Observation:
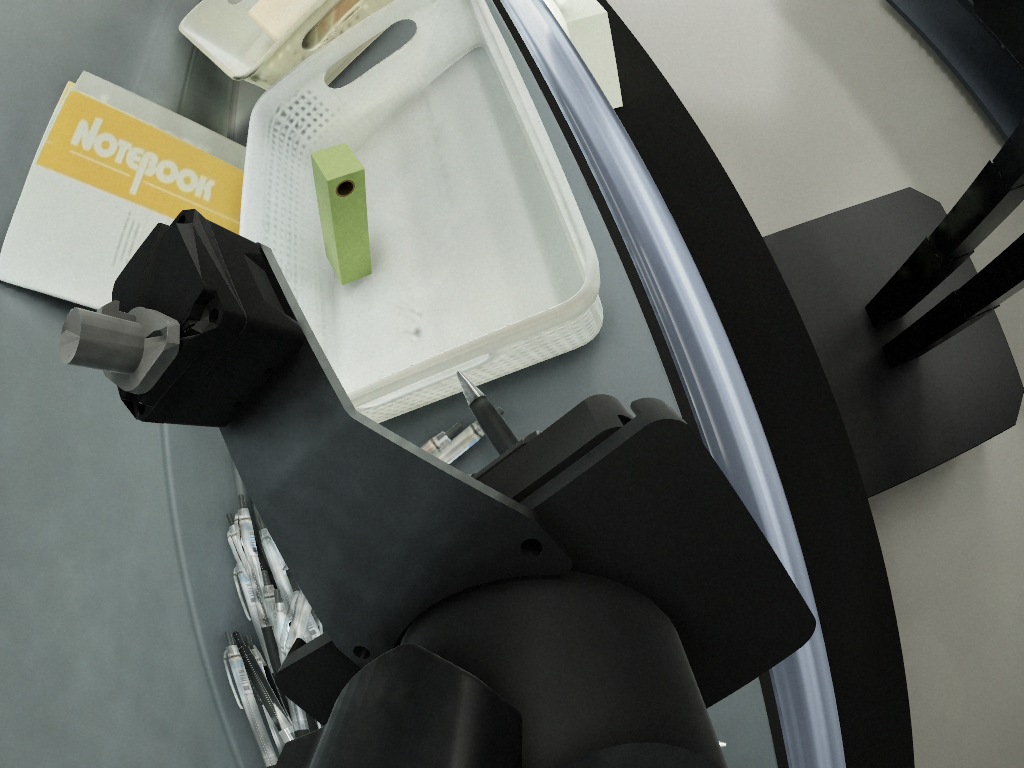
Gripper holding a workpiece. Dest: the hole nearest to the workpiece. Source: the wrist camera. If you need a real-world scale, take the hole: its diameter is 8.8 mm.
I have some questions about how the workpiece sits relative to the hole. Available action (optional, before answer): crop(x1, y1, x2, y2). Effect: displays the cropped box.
crop(240, 140, 650, 550)
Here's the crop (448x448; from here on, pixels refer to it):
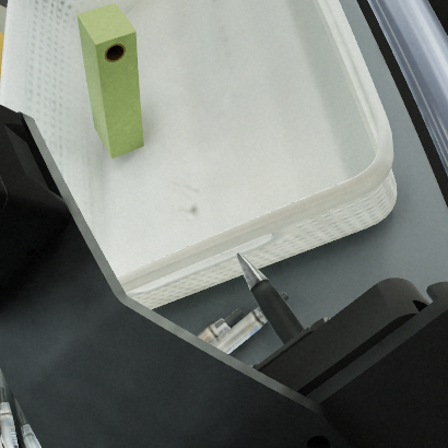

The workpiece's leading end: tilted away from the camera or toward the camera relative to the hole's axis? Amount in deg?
1 degree toward

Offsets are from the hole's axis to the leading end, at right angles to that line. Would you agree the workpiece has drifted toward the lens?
No

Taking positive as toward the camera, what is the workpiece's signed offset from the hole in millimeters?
-2 mm
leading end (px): (238, 253)
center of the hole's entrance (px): (115, 52)
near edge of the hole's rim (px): (111, 47)
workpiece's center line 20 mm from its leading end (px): (267, 297)
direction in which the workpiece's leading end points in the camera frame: [-0.55, -0.77, 0.33]
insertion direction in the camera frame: [-0.54, -0.76, 0.34]
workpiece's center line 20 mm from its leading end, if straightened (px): (267, 296)
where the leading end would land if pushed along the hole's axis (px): (111, 58)
